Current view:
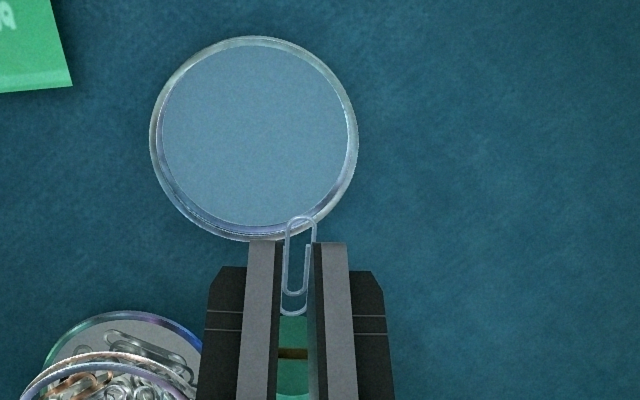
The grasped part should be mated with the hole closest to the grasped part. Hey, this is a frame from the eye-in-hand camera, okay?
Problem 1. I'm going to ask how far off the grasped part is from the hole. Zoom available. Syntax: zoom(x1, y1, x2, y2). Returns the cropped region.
zoom(170, 100, 470, 400)
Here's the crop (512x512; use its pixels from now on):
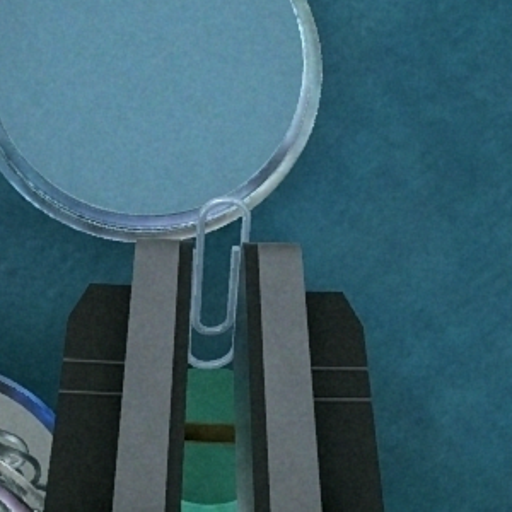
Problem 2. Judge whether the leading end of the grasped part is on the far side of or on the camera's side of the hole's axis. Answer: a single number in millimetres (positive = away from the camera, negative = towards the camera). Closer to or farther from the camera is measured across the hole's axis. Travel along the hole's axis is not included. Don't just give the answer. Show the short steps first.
Leading end at (209, 367), hole at (208, 433)
Gap along the axis ≈ 27.6 mm
Pushed straight in, it lands at (201, 465)
Its miss has a component of 32.5 px towards the camera
Scale that way ≈ 6.23 px/mm
Offset = 32.5 / 6.23 = 5.2 mm
Answer: -5.2
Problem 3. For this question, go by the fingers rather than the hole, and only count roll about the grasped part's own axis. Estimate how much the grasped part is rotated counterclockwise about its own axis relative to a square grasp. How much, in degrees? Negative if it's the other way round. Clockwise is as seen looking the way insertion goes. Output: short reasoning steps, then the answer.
Across its leading end, its midline runs from (187, 369) to (232, 366)
Square in the fingers, that would run from (187, 367) to (232, 368)
So it's rolled about 9° counterclockwise
Answer: 9
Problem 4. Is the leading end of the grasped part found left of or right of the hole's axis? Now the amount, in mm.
Left, 0.6 mm
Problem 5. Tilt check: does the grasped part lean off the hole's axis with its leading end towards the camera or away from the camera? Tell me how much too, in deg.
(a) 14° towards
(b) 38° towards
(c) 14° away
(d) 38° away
a
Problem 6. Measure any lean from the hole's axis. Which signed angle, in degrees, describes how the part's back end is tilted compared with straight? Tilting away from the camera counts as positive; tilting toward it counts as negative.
+14°
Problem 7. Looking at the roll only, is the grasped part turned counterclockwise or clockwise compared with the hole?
Counterclockwise
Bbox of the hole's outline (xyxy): [177, 423, 239, 443]
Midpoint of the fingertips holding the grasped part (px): (214, 333)
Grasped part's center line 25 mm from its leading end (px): (220, 216)
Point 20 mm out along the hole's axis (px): (215, 363)
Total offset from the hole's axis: 5.3 mm
